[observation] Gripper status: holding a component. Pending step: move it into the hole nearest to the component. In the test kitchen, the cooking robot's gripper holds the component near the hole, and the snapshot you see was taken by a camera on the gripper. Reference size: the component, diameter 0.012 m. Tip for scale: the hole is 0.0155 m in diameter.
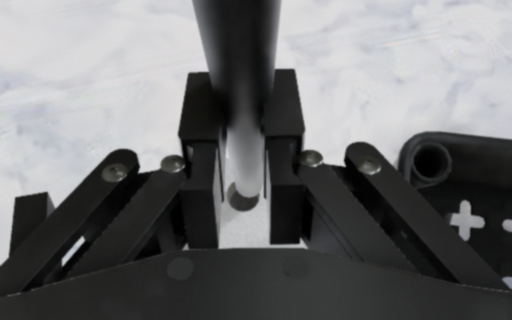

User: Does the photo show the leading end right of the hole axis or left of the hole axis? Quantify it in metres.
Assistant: right, 0.003 m
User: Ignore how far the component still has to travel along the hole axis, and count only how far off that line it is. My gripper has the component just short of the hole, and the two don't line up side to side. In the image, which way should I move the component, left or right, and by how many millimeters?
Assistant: Left, 3 mm
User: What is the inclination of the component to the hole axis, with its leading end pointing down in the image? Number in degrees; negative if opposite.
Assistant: 0
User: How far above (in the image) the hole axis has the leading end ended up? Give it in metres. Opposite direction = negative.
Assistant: 0.003
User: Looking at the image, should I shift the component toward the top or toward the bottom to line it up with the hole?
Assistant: Shift it toward the bottom of the image.
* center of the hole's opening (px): [243, 195]
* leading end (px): [249, 184]
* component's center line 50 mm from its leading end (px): [247, 162]
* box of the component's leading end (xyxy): [235, 171, 262, 197]
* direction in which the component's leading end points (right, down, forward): [0.00, 0.20, 0.98]
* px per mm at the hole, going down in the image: 2.1
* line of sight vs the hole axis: 7°
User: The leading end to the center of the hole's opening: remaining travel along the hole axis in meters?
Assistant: Unclear from nearly end-on: probably 0.010 to 0.036 m. A side view would settle it.
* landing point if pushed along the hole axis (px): [249, 188]
